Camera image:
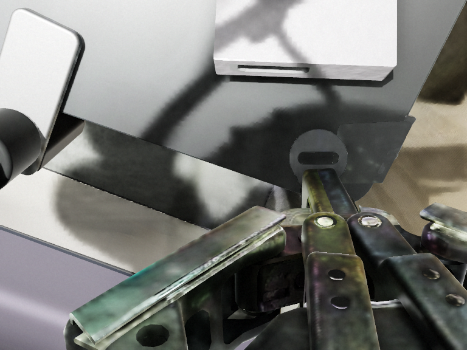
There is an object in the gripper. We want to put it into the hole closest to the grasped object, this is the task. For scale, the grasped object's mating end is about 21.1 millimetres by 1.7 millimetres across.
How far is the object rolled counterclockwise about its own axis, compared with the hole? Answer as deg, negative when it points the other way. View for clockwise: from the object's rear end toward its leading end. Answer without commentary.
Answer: 5

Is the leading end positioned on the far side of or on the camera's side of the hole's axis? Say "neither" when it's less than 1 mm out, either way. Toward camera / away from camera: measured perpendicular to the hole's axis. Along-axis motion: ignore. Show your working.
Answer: Leading end at (318, 128), hole at (273, 69)
Gap along the axis ≈ 20.8 mm
Pushed straight in, it lands at (319, 74)
Its miss has a component of 4.5 px away from the camera
Scale that way ≈ 0.93 px/mm
Offset = 4.5 / 0.93 = 4.8 mm
Answer: far side

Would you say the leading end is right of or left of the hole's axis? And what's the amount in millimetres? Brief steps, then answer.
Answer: Leading end at (318, 128), hole at (273, 69)
Gap along the axis ≈ 20.8 mm
Pushed straight in, it lands at (319, 74)
Its miss has a component of 46.6 px right
Scale that way ≈ 2.73 px/mm
Offset = 46.6 / 2.73 = 17.1 mm
Answer: 17.1 mm right

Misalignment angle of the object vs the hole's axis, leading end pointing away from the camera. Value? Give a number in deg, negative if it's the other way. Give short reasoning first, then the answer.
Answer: If it were straight, the object would be seen about 77° from end-on
It's seen about 85° from end-on
Its rear end leans 85 - 77 = 8° away from the camera, so its leading end points towards the camera
Answer: -8
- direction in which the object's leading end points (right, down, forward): [0.00, -1.00, 0.00]
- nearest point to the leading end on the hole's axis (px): (271, 124)
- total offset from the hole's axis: 17.7 mm
